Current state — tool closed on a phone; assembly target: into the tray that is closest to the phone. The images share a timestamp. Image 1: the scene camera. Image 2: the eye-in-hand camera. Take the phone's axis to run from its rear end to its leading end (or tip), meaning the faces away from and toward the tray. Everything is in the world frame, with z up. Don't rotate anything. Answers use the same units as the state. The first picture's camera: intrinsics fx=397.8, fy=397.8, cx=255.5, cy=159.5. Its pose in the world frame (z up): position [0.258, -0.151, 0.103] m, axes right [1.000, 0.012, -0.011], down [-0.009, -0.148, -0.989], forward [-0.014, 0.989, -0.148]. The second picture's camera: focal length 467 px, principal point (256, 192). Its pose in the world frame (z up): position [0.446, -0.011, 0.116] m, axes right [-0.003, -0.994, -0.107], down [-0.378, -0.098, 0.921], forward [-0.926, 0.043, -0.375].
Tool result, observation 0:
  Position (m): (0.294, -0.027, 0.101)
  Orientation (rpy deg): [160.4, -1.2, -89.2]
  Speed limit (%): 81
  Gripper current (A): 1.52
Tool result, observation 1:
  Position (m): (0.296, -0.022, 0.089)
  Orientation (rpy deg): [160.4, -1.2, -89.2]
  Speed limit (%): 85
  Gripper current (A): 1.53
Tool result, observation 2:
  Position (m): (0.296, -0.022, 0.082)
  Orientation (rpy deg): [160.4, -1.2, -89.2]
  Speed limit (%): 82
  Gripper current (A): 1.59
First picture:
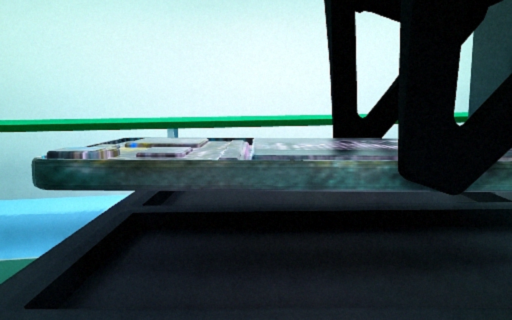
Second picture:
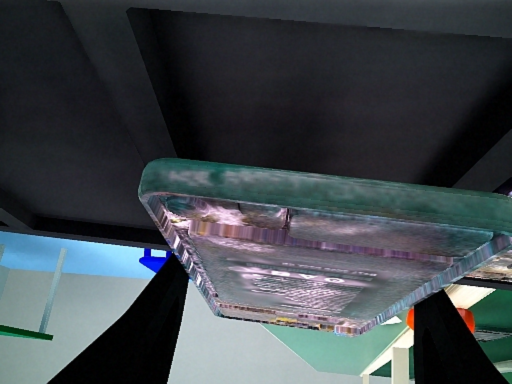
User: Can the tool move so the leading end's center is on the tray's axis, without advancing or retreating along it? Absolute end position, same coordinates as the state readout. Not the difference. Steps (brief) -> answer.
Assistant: Now at (0.296, -0.022, 0.082)
Move by (0.006, 0.000, 0.000)
x: 0.296 + 0.006 = 0.302
y: -0.022 + 0.000 = -0.022
z: 0.082 + 0.000 = 0.082
Final answer: (0.302, -0.022, 0.082)
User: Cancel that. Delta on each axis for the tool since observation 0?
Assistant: (0.002, 0.005, -0.019)
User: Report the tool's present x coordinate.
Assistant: 0.296
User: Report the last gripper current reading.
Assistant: 1.59 A
